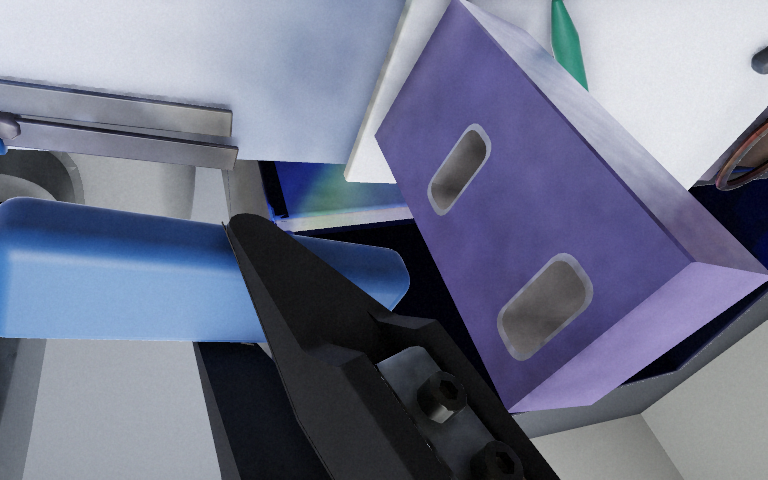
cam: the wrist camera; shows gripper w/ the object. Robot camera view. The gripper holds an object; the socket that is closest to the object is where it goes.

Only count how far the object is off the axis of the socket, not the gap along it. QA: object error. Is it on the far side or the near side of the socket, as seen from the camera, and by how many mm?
Far side, 15 mm
